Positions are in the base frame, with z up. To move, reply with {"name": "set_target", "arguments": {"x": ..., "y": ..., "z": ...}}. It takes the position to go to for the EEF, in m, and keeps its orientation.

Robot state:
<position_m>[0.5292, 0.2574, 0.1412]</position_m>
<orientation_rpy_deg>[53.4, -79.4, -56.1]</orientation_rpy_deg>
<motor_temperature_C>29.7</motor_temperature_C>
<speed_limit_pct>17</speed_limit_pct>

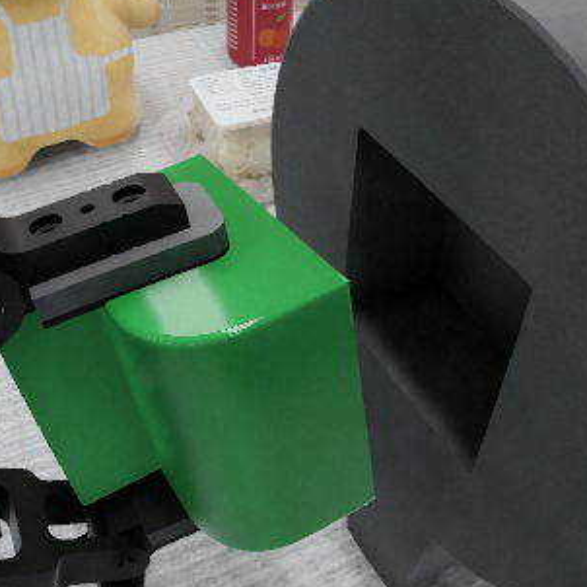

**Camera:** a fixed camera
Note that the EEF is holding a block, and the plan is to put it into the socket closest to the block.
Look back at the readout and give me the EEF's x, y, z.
[0.5292, 0.2574, 0.1412]
